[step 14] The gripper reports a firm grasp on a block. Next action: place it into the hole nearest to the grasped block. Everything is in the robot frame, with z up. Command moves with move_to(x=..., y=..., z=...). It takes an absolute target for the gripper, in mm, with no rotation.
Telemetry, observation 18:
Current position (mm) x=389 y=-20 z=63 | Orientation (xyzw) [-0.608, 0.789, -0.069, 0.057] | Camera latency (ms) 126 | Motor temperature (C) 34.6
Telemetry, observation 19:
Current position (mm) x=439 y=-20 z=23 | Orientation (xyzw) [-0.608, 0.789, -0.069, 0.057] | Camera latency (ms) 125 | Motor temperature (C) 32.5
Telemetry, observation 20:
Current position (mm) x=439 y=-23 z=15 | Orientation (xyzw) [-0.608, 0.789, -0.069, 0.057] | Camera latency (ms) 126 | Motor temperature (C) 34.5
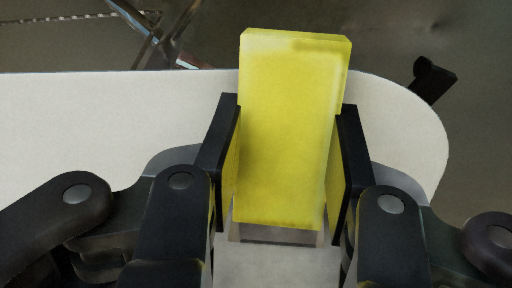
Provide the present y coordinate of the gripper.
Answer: -23 mm
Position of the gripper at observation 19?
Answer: x=439 y=-20 z=23
